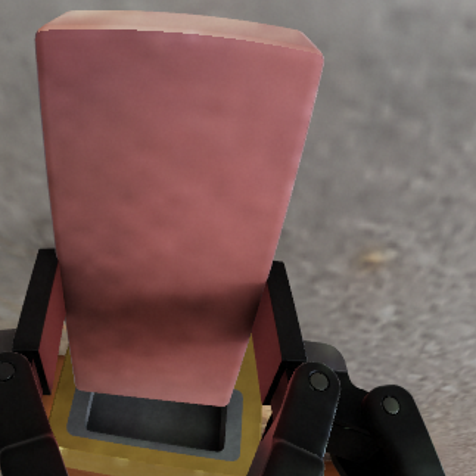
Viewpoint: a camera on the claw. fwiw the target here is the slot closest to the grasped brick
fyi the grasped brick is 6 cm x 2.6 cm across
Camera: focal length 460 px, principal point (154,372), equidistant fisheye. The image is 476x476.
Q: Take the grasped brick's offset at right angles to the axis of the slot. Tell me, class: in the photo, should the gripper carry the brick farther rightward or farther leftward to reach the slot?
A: It should carry it farther rightward.

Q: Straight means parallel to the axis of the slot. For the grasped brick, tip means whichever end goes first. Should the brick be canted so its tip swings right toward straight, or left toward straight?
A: Left

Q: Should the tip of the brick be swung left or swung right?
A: It should be swung left.

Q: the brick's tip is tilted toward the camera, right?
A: yes

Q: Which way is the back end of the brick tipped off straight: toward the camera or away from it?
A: The back end is tipped away from the camera.
